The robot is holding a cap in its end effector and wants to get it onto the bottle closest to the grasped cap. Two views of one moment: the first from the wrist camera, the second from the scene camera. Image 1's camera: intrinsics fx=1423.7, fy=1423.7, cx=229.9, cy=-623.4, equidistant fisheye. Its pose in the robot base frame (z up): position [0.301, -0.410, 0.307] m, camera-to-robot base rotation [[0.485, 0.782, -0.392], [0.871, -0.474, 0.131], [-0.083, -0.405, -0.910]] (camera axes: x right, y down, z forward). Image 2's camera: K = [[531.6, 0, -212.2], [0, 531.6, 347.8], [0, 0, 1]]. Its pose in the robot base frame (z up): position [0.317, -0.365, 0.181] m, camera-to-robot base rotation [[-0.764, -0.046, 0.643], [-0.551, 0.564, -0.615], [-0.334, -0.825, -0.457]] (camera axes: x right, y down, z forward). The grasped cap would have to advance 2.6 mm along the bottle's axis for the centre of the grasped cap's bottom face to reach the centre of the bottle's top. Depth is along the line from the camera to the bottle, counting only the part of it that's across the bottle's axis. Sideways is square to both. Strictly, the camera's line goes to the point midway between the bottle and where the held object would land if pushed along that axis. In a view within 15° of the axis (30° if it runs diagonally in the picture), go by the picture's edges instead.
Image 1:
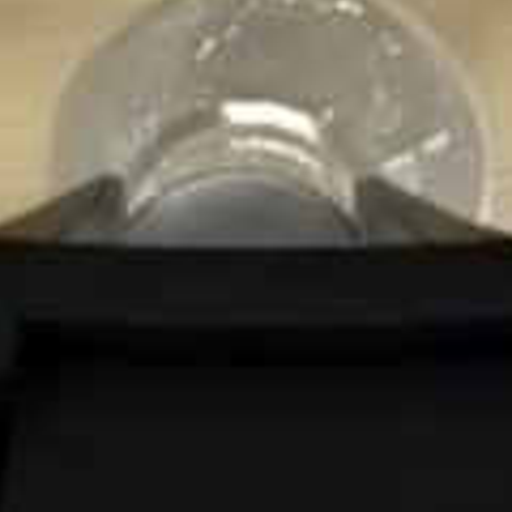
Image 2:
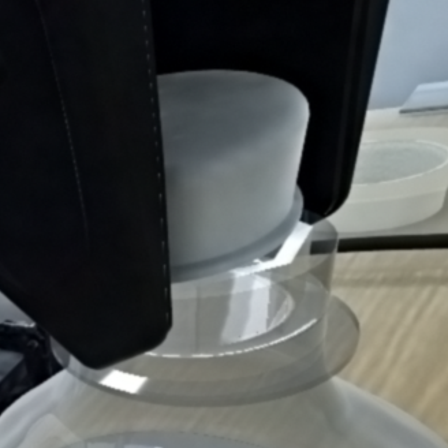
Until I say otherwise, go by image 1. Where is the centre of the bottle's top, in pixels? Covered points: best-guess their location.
(240, 244)
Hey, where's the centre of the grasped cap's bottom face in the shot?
(238, 293)
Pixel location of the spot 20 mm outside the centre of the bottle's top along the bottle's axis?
(224, 281)
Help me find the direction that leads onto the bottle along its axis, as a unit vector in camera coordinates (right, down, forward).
[0.08, 0.41, 0.91]
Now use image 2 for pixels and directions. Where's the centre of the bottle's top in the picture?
(184, 242)
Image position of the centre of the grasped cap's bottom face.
(140, 216)
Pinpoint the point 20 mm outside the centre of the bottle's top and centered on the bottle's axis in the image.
(185, 58)
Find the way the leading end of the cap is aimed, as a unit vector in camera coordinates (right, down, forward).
[0.34, 0.74, 0.58]
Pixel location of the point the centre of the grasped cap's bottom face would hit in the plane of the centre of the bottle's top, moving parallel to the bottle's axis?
(141, 236)
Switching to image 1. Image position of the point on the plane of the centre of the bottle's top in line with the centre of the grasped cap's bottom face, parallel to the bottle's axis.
(240, 288)
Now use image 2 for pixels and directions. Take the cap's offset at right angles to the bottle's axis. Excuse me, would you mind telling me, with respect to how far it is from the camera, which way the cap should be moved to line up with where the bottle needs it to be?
Nearer the camera
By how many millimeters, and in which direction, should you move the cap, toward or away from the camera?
3.0 mm toward the camera
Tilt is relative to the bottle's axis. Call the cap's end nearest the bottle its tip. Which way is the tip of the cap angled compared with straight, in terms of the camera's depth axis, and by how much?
Away from the camera, 8°
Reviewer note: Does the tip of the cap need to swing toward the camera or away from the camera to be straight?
The tip needs to swing 8° toward the camera.
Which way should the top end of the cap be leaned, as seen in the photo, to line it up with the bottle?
Left
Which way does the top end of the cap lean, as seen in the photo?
Right
